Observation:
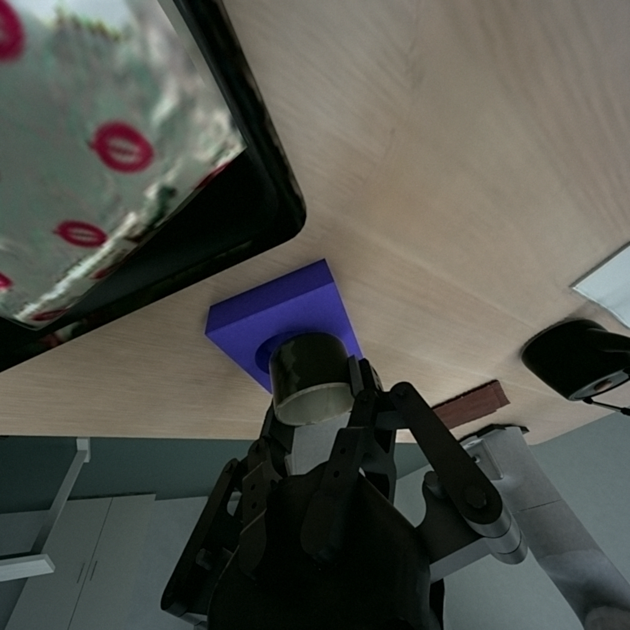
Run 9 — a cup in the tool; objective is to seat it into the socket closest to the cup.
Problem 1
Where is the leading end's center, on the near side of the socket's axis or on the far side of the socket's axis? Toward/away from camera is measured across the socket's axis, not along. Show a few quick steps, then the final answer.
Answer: Leading end at (306,352), socket at (292,356)
Gap along the axis ≈ 9.7 mm
Pushed straight in, it lands at (304,342)
Its miss has a component of 11.4 px to the near side
Scale that way ≈ 0.77 px/mm
Offset = 11.4 / 0.77 = 14.8 mm
=> near side

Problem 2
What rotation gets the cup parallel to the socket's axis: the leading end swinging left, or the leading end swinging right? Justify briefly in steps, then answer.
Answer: Leading end at (306,352)
30 mm back along its center line: (315,388)
If it were straight, that would be at (313,387)
The difference has a component of 1.2 px right
At about 1.48 px/mm, that's 1.2 / 1.48 = 0.8 mm
Its back end leans asin(0.8 / 30) = 2° that way, so its leading end points left
=> right

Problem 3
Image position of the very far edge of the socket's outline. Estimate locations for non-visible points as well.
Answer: (296,376)

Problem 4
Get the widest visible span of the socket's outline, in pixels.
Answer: 75 px

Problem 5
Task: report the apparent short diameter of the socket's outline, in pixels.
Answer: 45 px

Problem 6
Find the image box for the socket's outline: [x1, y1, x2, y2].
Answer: [254, 330, 329, 376]

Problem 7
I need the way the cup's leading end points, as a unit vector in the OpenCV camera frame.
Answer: [-0.21, -0.71, 0.67]

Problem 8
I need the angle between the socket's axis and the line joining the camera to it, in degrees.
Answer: 53 degrees

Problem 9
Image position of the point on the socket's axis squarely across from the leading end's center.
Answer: (294,365)

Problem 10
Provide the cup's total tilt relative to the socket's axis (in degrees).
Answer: 4 degrees

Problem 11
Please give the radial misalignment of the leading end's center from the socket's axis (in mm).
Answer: 18.6 mm
